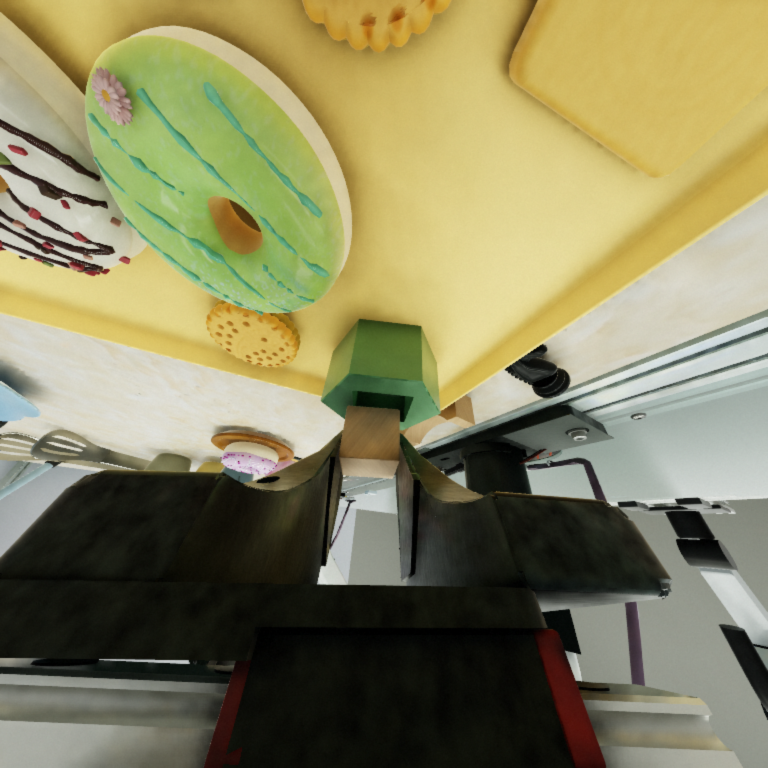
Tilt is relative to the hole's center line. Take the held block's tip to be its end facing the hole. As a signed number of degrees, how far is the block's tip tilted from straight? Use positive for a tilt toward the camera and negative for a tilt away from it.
-5°
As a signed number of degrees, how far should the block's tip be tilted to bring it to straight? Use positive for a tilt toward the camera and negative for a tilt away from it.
+5°
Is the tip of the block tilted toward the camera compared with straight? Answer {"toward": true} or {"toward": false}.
{"toward": false}
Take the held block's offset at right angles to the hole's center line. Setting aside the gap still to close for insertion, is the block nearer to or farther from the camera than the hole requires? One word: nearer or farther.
farther
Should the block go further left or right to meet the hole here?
right
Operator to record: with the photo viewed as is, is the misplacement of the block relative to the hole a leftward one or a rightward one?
Leftward
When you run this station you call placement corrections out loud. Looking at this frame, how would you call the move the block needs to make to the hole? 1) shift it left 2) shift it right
2
